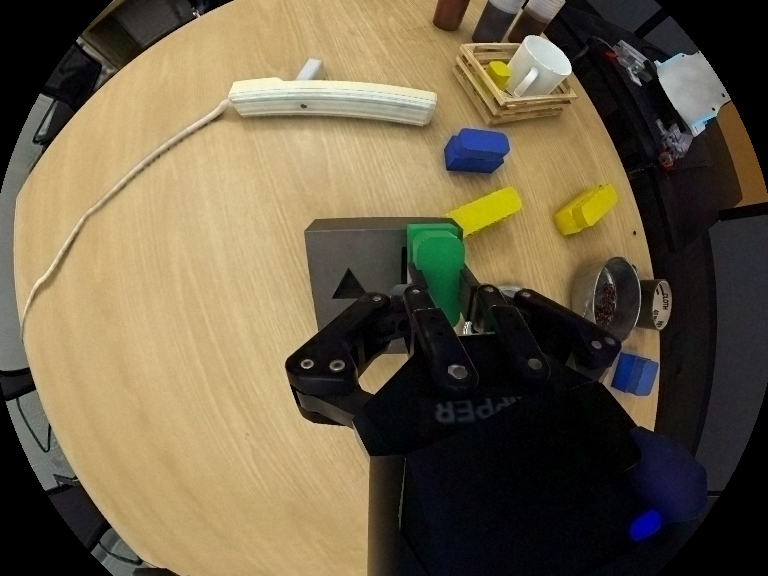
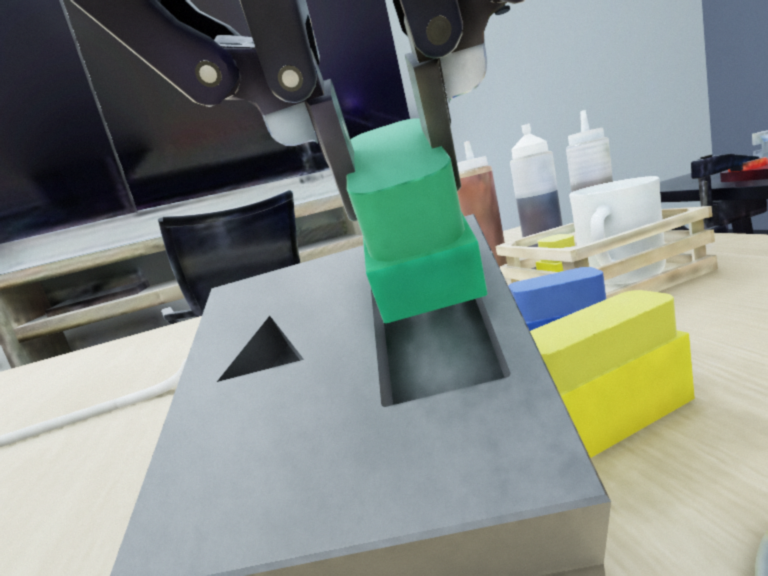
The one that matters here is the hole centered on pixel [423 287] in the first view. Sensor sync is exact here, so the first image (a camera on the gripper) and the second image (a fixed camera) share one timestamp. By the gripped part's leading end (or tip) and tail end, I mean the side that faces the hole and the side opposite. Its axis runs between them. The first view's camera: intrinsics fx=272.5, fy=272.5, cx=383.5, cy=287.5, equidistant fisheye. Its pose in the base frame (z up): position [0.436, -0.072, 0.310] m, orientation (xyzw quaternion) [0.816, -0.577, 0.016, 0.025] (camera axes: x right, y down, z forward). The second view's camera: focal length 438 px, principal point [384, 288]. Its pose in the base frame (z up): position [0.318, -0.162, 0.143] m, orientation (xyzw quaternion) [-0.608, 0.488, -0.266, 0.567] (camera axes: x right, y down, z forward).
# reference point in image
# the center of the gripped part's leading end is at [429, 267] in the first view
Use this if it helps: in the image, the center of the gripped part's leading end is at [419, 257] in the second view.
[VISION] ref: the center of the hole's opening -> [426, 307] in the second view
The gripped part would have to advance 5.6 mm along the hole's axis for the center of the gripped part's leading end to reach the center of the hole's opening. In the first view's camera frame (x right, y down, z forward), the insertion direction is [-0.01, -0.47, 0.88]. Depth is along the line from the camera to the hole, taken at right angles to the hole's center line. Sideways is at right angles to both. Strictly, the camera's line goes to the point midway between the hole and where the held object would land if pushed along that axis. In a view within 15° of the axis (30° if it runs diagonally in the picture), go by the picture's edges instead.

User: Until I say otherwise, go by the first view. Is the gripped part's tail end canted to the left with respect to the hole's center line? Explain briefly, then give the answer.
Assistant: Leading end at [429, 267]
30 mm back along its center line: [437, 281]
If it were straight, that would be at [436, 286]
The difference has a component of 2.0 px to the right
At about 1.6 px/mm, that's 2.0 / 1.6 = 1.2 mm
Its tail end leans asin(1.2 / 30) = 2° that way, so its leading end points to the left
Answer: no
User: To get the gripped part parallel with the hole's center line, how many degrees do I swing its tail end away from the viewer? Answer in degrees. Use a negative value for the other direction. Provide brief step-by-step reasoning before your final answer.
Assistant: If it were straight, the gripped part would be seen about 26° from end-on
It's seen about 20° from end-on
Its tail end leans 26 - 20 = 6° toward the viewer, so its leading end points away from the viewer
Answer: 6
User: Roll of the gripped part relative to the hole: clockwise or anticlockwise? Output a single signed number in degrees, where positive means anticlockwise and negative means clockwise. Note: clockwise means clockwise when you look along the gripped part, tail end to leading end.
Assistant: 2
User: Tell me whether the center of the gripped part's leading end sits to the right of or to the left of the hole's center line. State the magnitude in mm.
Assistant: right, 8.8 mm
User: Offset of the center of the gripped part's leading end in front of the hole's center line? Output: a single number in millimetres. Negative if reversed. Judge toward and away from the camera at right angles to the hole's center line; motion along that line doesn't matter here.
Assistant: 18.0
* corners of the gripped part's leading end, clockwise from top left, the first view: [406, 224], [451, 223], [447, 305], [407, 307]
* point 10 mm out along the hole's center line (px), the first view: [425, 294]
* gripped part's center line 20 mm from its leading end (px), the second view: [405, 205]
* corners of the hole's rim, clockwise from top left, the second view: [368, 261], [457, 236], [512, 376], [381, 407]
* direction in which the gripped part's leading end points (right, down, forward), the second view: [0.27, 0.79, 0.54]
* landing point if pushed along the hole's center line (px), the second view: [423, 269]
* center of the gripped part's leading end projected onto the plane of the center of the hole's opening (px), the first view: [427, 264]
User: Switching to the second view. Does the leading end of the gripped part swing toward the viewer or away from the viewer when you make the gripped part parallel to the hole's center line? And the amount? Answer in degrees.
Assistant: away, 6°
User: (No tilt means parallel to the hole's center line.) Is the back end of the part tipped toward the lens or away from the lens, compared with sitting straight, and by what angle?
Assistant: Away from the lens, 6°
